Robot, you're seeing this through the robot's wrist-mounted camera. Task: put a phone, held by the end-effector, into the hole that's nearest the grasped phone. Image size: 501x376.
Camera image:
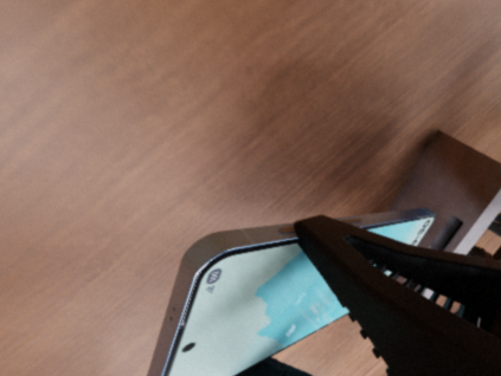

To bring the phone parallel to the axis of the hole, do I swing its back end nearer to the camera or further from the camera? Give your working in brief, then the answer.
Leading end at [406, 252]
50 mm back along its center line: [364, 268]
If it were straight, that would be at [354, 254]
The difference has a component of 8.3 px nearer to the camera
At about 1.33 px/mm, that's 8.3 / 1.33 = 6.2 mm
Its back end leans asin(6.2 / 50) = 7° that way, so its leading end points further from the camera
Answer: Further
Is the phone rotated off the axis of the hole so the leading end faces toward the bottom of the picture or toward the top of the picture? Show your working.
Leading end at [406, 252]
50 mm back along its center line: [364, 268]
If it were straight, that would be at [354, 254]
The difference has a component of 13.7 px toward the bottom of the picture
At about 1.87 px/mm, that's 13.7 / 1.87 = 7.3 mm
Its back end leans asin(7.3 / 50) = 8° that way, so its leading end points toward the top of the picture
Answer: Up
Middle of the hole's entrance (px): [428, 258]
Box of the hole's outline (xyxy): [398, 213, 463, 299]
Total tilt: 11°
